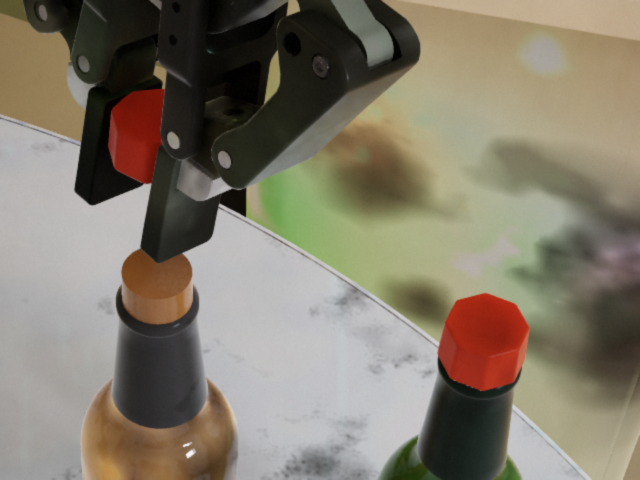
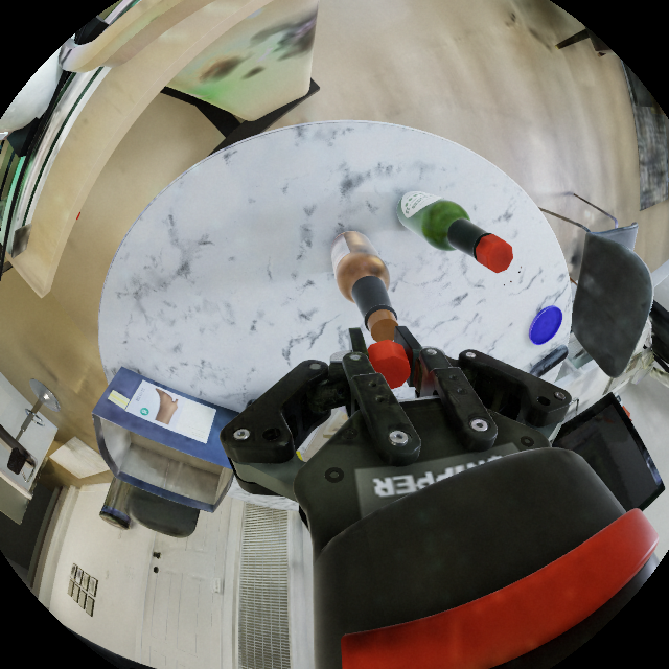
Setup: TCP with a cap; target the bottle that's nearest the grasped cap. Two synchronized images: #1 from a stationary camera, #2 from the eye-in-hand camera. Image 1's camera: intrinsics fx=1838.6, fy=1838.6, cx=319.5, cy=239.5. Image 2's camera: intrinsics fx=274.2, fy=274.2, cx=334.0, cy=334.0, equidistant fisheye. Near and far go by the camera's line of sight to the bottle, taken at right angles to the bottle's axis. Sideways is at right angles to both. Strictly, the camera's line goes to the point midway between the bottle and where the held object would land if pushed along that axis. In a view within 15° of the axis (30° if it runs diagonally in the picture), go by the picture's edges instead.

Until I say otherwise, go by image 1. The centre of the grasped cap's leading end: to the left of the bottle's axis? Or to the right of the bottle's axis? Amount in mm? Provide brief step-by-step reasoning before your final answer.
Leading end at [153, 153], bottle at [156, 271]
Gap along the axis ≈ 35.8 mm
Pushed straight on, it lands at [154, 241]
Its miss has a component of 2.7 px to the left
Scale that way ≈ 3.53 px/mm
Offset = 2.7 / 3.53 = 0.8 mm
Answer: 0.8 mm left
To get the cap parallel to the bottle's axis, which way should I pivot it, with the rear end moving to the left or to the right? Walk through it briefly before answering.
Leading end at [153, 153]
10 mm back along its center line: [155, 126]
If it were straight, that would be at [153, 127]
The difference has a component of 1.9 px to the right
At about 3.75 px/mm, that's 1.9 / 3.75 = 0.5 mm
Its rear end leans asin(0.5 / 10) = 3° that way, so its leading end points to the left
Answer: Left
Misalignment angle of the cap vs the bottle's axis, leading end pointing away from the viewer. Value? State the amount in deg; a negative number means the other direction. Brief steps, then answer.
Leading end at [153, 153]
10 mm back along its center line: [155, 126]
If it were straight, that would be at [153, 127]
The difference has a component of 1.4 px away from the viewer
At about 2.62 px/mm, that's 1.4 / 2.62 = 0.5 mm
Its rear end leans asin(0.5 / 10) = 3° that way, so its leading end points toward the viewer
Answer: -3
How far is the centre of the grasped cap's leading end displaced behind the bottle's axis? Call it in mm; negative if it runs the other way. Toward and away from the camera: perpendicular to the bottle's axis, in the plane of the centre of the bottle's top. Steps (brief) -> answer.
Image 1: leading end at [153, 153], bottle at [156, 271]
Image 2: leading end at [383, 358], bottle at [385, 331]
Let g be the gap along the axis, d the offset away from image 1's camera, and s the offset to the right in image 1
s ≈ -0.8 mm
In image 1 it looks 32.1 mm out along the axis: 0.66 g + 0.76 d = 32.1
In image 2 it looks 13.5 mm out along the axis: 0.6 g - 0.71 d - 0.38 s = 13.5
Solving: g = 35.5 mm, d = 11.4 mm
Answer: 11.4
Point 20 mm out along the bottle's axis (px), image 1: [156, 224]
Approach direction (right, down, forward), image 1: [-0.06, 0.67, 0.74]
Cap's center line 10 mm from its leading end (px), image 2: [387, 369]
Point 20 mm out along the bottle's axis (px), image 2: [392, 349]
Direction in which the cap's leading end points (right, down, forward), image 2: [-0.06, -0.50, 0.86]
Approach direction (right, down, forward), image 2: [-0.07, -0.57, 0.82]
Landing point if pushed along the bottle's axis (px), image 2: [372, 323]
